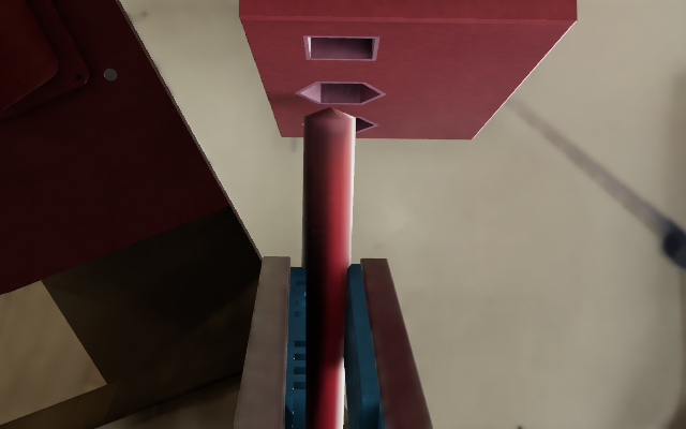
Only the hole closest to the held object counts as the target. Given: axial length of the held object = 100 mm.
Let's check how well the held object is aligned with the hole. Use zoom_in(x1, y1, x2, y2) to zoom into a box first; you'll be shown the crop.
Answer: zoom_in(210, 40, 490, 320)
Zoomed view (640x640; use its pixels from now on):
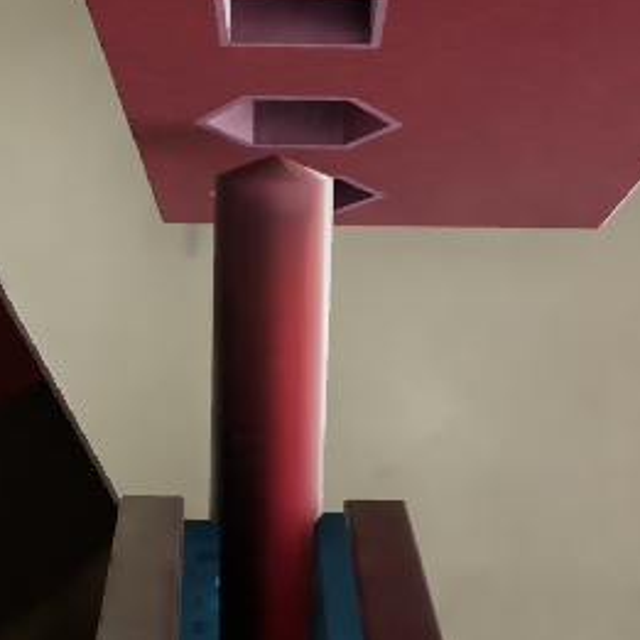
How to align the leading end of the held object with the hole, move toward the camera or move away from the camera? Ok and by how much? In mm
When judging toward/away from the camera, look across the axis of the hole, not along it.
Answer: 0.1 mm away
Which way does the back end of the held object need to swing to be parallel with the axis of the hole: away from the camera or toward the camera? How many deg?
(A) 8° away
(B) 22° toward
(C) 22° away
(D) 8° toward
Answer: B
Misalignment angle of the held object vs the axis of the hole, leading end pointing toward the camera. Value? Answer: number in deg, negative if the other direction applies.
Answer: 22
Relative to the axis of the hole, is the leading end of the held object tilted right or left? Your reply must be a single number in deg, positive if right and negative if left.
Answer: 1
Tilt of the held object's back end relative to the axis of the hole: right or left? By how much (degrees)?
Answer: 1° left
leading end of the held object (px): (274,153)
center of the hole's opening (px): (298,123)
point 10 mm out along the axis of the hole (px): (296,236)
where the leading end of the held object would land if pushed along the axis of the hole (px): (275,122)
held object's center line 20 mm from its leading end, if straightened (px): (271,381)
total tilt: 22°
